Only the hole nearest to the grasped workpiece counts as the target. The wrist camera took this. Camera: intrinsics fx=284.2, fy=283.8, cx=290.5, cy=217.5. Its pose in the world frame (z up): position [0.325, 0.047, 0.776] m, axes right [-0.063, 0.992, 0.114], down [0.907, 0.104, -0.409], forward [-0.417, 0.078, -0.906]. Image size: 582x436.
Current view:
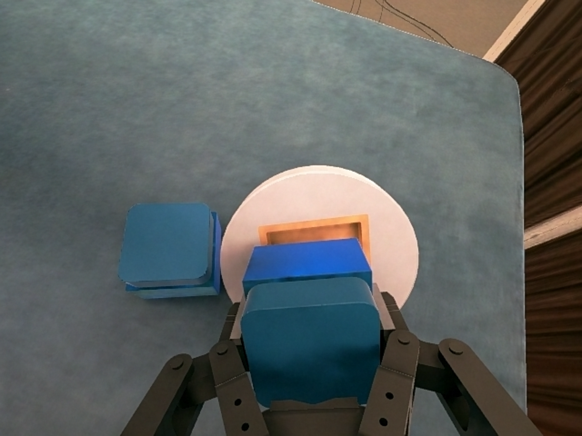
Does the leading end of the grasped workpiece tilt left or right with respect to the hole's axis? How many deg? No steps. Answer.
Left, 0.2°
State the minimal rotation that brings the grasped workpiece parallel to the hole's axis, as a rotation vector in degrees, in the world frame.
[0, -1, 0]
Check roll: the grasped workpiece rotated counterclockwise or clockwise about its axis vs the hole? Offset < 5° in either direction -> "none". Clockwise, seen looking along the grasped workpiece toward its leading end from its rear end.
none
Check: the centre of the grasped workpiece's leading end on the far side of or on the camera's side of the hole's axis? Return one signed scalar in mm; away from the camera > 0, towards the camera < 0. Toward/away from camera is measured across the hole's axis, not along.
0.4
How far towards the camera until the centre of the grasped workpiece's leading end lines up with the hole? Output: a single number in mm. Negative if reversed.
0.4
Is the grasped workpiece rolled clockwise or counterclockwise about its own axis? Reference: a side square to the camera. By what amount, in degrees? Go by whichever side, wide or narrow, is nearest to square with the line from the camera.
Counterclockwise, 2.7°
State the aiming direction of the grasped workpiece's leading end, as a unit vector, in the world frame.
[-0.71, 0.07, -0.70]
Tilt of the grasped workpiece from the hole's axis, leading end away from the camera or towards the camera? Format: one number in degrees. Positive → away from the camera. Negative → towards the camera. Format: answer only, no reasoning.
-1.0
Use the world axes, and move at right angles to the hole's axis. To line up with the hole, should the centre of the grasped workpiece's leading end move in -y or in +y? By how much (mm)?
+y, 6.1 mm
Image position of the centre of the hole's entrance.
[317, 269]
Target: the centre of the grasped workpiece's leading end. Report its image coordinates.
[309, 286]
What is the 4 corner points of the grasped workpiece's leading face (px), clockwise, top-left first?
[253, 246], [357, 237], [360, 323], [267, 329]
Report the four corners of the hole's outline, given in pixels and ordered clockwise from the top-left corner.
[265, 232], [361, 221], [365, 303], [279, 310]
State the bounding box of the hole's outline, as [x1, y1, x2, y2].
[265, 221, 365, 310]
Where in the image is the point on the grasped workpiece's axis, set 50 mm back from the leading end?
[312, 347]
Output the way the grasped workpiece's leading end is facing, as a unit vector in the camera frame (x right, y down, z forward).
[0.03, -0.35, 0.94]
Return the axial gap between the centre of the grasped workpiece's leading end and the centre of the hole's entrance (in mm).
20.6 mm
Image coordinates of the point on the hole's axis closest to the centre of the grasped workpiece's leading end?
[319, 285]
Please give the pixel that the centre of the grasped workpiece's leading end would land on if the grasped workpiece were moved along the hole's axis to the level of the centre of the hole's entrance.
[308, 270]
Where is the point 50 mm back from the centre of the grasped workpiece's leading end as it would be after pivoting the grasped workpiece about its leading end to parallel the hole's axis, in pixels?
[311, 346]
